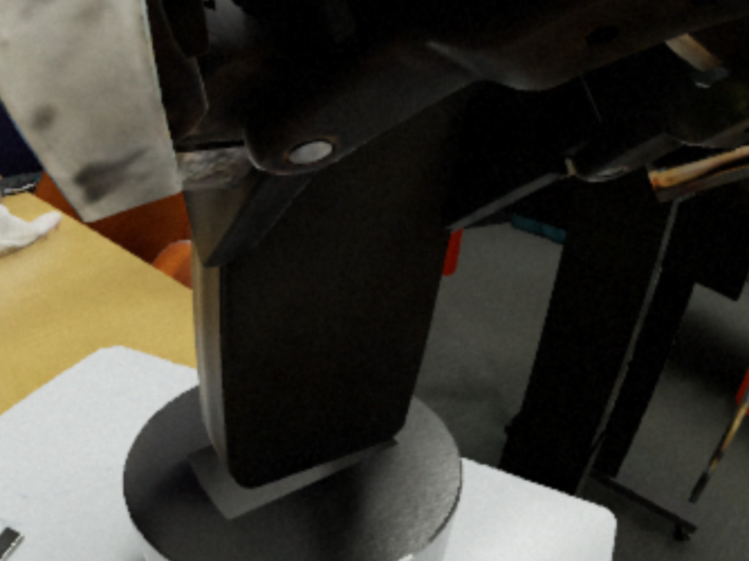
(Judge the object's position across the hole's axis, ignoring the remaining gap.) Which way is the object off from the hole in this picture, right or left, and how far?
Right, 3 mm

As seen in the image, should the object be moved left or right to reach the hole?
Left

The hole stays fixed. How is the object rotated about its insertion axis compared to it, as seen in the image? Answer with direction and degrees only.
clockwise 4.1 degrees

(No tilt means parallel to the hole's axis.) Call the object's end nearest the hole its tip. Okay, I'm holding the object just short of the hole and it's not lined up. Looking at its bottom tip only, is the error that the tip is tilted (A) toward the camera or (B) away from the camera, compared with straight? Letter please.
B

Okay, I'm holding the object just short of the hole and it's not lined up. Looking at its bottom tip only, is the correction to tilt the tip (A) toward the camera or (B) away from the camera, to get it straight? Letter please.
A

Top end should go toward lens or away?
away

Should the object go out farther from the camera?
No

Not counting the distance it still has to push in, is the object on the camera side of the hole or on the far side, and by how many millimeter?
On the far side, 4 mm.

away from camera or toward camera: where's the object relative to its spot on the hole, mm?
away from camera, 4 mm

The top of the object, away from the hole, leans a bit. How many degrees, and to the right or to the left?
3.4° to the right
